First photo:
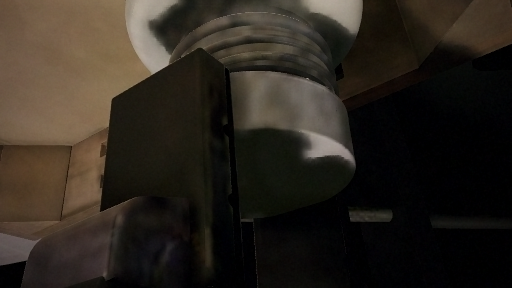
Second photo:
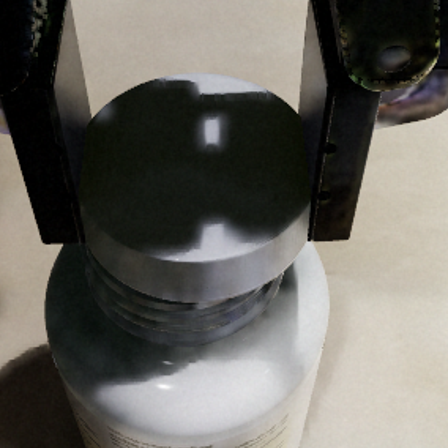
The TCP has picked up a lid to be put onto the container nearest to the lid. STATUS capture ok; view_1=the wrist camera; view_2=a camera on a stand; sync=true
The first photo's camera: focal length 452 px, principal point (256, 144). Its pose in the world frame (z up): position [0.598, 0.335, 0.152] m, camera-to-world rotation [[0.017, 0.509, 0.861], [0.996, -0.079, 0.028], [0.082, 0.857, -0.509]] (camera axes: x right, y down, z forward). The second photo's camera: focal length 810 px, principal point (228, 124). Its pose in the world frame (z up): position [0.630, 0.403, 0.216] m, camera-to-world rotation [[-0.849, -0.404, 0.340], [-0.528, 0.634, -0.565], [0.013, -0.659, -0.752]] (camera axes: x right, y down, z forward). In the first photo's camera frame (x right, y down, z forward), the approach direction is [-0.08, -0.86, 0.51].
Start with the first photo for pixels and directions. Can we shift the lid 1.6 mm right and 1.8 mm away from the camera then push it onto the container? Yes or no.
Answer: Yes. It's already straight, so go ahead.
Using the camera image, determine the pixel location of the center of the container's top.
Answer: (255, 117)
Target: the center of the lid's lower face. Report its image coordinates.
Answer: (248, 132)
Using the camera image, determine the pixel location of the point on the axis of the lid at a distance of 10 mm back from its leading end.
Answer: (252, 177)
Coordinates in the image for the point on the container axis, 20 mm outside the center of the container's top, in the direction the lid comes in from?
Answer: (263, 205)
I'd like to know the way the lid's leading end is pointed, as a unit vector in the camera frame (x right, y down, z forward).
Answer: [-0.07, -0.87, 0.49]
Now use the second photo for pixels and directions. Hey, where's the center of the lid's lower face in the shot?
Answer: (197, 199)
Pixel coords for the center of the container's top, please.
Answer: (184, 217)
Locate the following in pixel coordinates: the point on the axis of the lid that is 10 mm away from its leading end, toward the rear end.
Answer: (196, 161)
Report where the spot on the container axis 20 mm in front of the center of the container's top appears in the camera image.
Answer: (181, 143)
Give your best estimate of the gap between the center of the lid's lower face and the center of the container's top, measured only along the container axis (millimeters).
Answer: 4.6 mm
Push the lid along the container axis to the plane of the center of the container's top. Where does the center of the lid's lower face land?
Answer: (198, 215)
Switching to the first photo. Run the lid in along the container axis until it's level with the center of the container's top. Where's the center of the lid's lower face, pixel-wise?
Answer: (247, 113)
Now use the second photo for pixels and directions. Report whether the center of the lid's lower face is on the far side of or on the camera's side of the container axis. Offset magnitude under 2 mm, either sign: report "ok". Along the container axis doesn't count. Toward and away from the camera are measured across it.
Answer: ok
